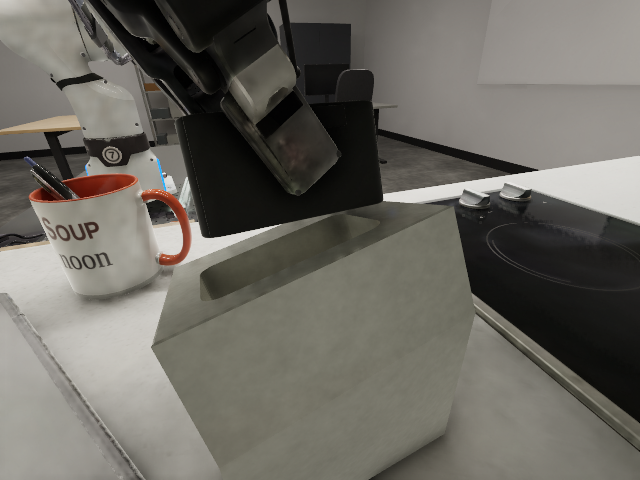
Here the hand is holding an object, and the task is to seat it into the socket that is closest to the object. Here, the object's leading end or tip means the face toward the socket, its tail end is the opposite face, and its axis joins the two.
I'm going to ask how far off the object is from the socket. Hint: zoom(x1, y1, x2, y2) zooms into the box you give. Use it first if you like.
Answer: zoom(60, 30, 440, 410)
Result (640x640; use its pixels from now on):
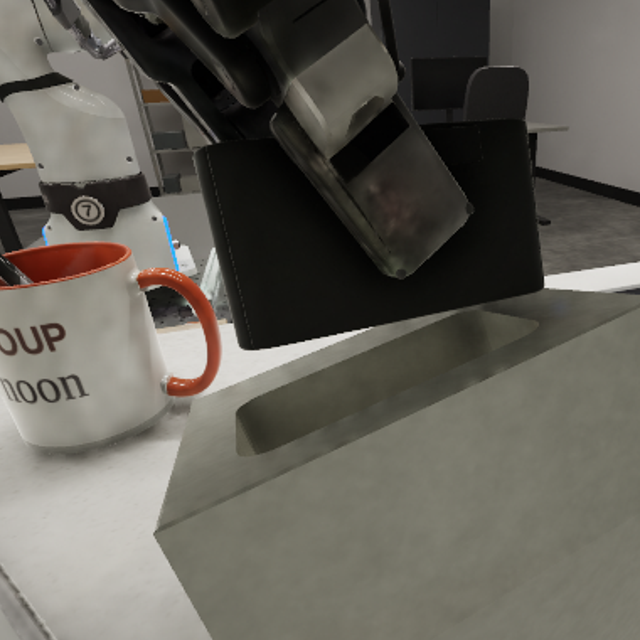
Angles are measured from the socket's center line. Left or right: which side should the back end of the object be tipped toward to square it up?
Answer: Left
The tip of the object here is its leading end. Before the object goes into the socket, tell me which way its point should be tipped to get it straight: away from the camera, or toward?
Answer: Away
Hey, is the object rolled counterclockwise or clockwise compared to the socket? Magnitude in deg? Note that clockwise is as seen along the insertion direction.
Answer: 1 degree counterclockwise
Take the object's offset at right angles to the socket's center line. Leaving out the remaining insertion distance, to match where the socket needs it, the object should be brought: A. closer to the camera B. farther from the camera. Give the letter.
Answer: A
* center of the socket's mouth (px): [380, 368]
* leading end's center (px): [387, 311]
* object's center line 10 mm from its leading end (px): [380, 273]
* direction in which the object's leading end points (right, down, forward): [0.16, 0.97, 0.21]
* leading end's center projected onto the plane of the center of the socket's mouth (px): [402, 355]
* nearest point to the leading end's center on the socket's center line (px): [363, 323]
